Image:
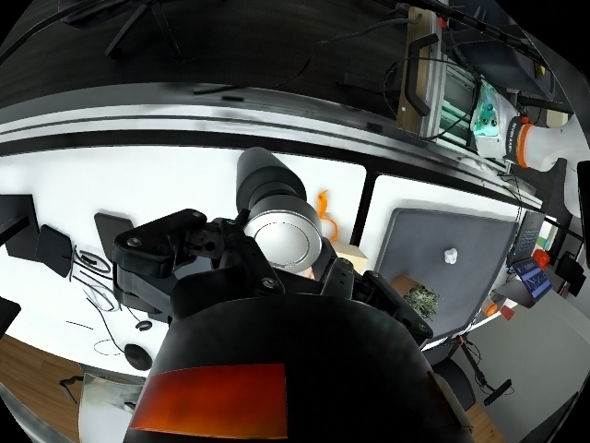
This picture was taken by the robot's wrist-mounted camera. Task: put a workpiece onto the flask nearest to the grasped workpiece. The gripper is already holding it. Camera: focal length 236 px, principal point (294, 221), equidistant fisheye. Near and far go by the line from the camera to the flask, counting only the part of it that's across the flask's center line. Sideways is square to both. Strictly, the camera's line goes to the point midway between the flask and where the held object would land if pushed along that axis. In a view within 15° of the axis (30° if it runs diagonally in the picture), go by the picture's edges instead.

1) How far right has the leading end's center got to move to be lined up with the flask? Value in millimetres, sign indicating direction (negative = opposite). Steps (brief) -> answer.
Leading end at (283, 228), flask at (279, 217)
Gap along the axis ≈ 22.0 mm
Pushed straight on, it lands at (278, 217)
Its miss has a component of 0.1 px left
Scale that way ≈ 1.2 px/mm
Offset = 0.1 / 1.2 = 0.1 mm
Answer: 0.1

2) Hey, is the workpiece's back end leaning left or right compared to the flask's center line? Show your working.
Leading end at (283, 228)
20 mm back along its center line: (281, 244)
If it were straight, that would be at (289, 240)
The difference has a component of 9.1 px left
At about 1.48 px/mm, that's 9.1 / 1.48 = 6.1 mm
Its back end leans asin(6.1 / 20) = 18° that way, so its leading end points right
Answer: left

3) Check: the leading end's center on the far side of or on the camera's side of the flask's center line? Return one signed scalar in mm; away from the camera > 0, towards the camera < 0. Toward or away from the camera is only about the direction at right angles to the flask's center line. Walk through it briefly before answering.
Leading end at (283, 228), flask at (279, 217)
Gap along the axis ≈ 22.0 mm
Pushed straight on, it lands at (278, 217)
Its miss has a component of 0.3 px towards the camera
Scale that way ≈ 1.1 px/mm
Offset = 0.3 / 1.1 = 0.3 mm
Answer: -0.3
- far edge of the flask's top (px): (289, 240)
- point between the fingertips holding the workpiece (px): (281, 232)
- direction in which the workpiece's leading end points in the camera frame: [0.04, -0.54, 0.84]
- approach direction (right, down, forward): [-0.23, -0.39, 0.89]
